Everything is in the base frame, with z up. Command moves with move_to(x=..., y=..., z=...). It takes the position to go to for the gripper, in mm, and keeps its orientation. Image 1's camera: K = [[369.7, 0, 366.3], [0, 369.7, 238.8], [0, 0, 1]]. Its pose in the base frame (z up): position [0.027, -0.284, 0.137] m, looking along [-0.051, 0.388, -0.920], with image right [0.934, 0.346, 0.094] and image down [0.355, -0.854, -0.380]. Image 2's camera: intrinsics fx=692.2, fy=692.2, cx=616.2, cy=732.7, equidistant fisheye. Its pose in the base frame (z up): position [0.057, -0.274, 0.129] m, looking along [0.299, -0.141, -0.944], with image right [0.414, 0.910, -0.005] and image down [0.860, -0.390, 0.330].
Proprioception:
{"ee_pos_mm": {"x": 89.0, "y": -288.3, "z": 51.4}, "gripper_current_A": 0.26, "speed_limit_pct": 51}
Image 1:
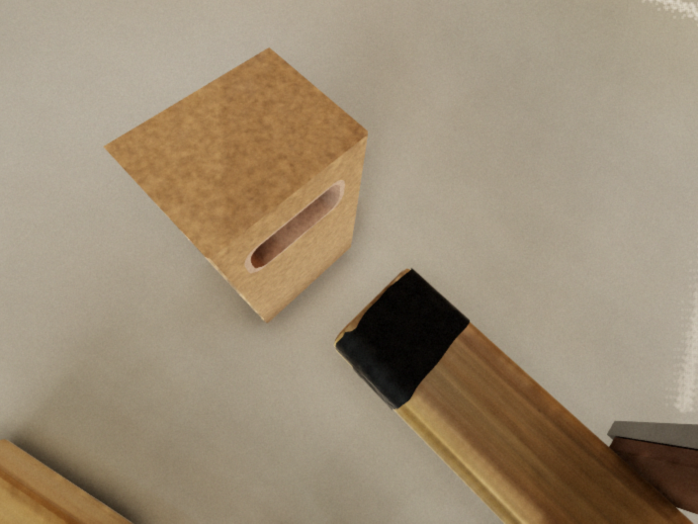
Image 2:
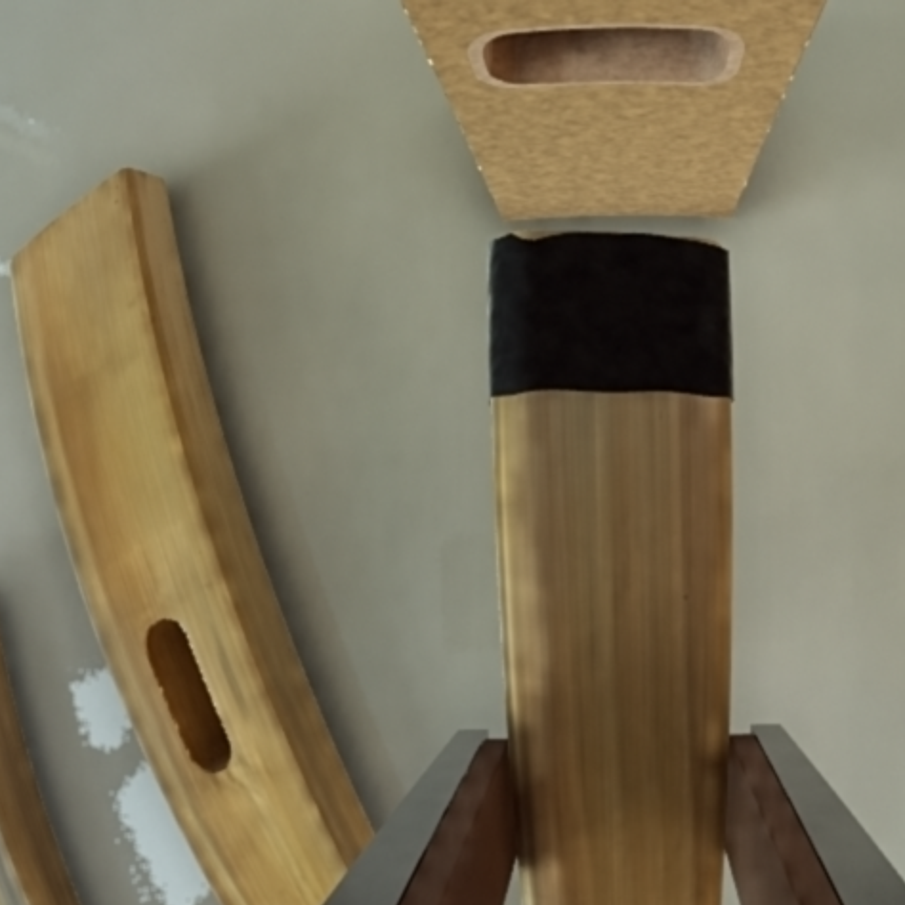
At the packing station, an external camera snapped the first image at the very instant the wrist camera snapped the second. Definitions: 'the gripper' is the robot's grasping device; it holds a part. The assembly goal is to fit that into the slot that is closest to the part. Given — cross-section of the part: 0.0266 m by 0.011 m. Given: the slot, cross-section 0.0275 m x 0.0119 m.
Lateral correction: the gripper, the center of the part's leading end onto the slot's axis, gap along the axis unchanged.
move_to(x=89.0, y=-288.2, z=55.6)
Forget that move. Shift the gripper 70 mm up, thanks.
move_to(x=89.0, y=-288.3, z=121.4)
